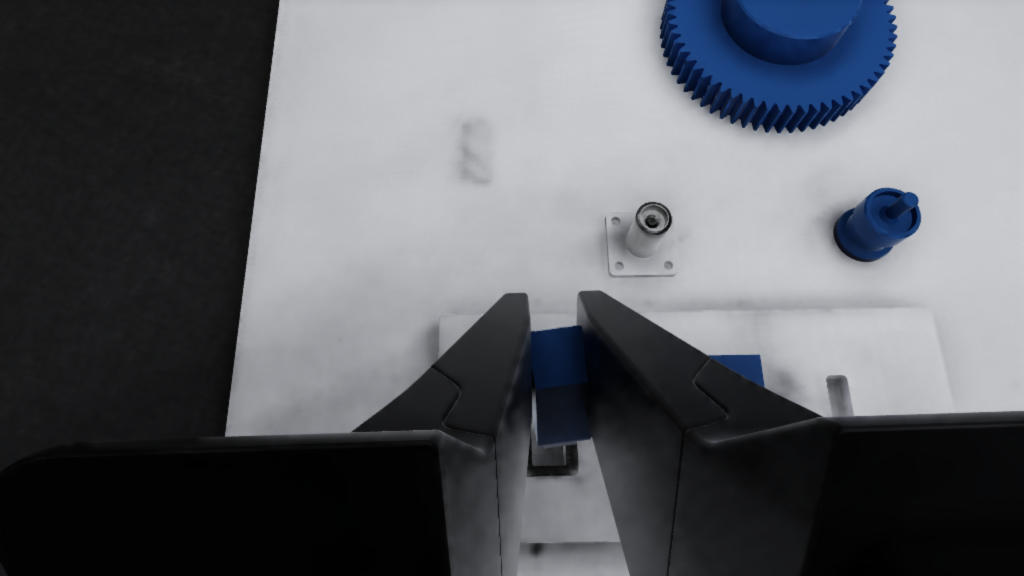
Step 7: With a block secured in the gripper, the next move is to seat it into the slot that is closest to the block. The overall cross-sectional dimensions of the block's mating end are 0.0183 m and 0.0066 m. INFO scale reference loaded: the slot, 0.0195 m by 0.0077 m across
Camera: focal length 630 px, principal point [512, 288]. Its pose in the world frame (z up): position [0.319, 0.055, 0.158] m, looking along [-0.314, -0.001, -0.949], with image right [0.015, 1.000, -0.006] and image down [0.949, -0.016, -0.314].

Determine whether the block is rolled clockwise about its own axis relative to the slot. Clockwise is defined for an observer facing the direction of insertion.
No
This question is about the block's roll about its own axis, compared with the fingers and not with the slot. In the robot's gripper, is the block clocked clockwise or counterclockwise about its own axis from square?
Counterclockwise
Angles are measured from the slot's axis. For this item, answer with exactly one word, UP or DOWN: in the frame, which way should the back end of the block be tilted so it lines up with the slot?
DOWN
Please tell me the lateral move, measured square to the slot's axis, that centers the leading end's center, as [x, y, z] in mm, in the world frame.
[2.1, -0.1, 0.0]
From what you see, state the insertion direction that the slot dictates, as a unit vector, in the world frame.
[0.00, 0.00, -1.00]
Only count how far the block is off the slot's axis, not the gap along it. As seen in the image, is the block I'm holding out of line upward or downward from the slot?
upward
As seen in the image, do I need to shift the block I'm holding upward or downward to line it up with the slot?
downward
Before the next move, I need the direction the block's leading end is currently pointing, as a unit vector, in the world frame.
[0.12, 0.01, -0.99]
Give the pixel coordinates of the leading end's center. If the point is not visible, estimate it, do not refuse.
[552, 400]
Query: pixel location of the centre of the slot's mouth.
[547, 420]
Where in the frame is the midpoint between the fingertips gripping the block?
[549, 320]
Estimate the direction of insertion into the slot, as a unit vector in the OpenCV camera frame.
[0.01, 0.31, 0.95]
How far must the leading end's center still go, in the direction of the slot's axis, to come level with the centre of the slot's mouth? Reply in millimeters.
Hard to tell when looking along the axis: probably 7 to 22 mm. A side view would settle it.
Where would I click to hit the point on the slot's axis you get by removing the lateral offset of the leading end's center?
[551, 411]
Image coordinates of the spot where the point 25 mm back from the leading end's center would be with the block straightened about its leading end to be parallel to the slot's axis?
[560, 377]
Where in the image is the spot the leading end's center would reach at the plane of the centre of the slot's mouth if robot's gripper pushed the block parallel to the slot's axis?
[548, 411]
